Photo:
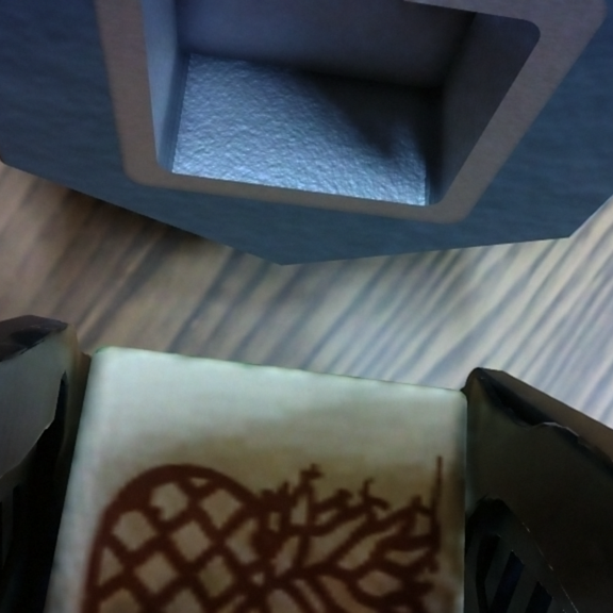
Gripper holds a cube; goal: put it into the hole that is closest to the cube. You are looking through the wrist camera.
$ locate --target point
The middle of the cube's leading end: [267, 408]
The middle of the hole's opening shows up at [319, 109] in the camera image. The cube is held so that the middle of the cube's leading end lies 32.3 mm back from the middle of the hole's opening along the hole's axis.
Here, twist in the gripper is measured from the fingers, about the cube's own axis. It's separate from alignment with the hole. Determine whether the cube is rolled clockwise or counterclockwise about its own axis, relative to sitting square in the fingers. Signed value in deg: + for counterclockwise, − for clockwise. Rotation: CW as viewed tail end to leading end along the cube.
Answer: -1

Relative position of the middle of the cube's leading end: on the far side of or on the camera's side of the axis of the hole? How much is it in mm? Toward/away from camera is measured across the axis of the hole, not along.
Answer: far side, 2 mm

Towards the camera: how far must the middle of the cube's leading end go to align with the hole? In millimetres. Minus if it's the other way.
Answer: 2

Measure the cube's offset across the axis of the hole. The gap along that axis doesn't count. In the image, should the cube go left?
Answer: No

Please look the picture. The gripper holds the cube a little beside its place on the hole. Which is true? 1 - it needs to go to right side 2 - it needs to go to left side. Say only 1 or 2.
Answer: 1

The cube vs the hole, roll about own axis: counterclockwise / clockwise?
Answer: clockwise

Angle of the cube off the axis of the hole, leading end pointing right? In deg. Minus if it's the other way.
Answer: 1

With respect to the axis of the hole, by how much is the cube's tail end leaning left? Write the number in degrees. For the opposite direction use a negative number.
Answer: 1

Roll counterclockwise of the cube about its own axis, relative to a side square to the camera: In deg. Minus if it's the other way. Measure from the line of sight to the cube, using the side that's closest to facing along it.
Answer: -5
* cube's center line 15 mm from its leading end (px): [249, 575]
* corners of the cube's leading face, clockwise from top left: [91, 340], [474, 389], [383, 452], [117, 422]
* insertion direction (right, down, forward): [0.07, -0.93, 0.35]
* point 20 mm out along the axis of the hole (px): [304, 283]
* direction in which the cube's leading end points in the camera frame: [0.08, -0.93, 0.35]
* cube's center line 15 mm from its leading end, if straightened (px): [251, 575]
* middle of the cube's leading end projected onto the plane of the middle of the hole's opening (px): [296, 116]
